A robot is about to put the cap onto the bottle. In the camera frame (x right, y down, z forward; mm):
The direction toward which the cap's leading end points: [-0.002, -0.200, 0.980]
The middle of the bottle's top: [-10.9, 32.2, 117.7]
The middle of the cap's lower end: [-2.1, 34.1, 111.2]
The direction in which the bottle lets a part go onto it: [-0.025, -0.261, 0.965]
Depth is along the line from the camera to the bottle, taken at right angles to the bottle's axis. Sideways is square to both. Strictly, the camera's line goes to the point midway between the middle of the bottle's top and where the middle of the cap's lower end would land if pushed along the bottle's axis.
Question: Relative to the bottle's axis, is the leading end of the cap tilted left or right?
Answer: right
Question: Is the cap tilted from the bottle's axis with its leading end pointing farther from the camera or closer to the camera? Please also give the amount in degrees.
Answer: farther, 4°
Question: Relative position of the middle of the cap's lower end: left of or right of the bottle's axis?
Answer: right
